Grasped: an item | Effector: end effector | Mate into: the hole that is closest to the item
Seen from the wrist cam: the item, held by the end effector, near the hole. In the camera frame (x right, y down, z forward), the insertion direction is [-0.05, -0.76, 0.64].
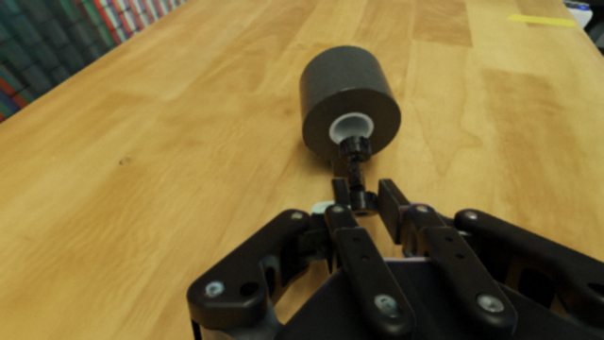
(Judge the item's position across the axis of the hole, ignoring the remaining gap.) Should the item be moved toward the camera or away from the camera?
toward the camera

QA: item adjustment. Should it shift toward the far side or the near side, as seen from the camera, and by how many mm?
Near side, 6.6 mm

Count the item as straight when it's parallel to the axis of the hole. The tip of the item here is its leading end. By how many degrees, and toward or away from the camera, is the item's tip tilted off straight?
14 degrees, toward the camera.

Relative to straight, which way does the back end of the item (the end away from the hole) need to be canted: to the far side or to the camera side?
Camera side

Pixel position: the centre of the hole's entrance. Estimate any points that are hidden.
(351, 130)

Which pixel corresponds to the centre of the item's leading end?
(354, 143)

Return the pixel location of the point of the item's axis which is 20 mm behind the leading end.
(357, 170)

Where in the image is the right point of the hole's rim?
(369, 125)

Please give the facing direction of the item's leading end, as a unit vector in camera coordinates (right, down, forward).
[-0.01, -0.91, 0.42]

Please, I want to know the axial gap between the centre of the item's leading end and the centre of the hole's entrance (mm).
6.0

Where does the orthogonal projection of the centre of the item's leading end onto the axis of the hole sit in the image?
(352, 136)

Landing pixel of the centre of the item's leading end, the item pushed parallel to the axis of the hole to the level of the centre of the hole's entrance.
(352, 137)
